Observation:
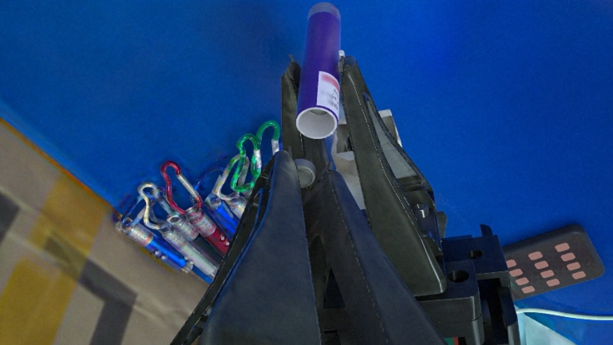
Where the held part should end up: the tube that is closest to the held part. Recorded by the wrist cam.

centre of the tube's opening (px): (316, 123)
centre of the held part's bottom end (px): (300, 169)
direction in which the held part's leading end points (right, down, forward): [-0.01, -0.68, 0.74]
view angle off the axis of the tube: 40 degrees
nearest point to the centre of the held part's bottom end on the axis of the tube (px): (314, 162)
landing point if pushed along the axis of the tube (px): (303, 130)
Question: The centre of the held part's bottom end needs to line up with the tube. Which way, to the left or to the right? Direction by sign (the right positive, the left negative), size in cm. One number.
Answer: +0.39
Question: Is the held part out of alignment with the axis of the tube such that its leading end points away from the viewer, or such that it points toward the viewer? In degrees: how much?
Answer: away, 3 degrees
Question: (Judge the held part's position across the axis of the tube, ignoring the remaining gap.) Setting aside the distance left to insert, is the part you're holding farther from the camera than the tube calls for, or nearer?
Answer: Farther
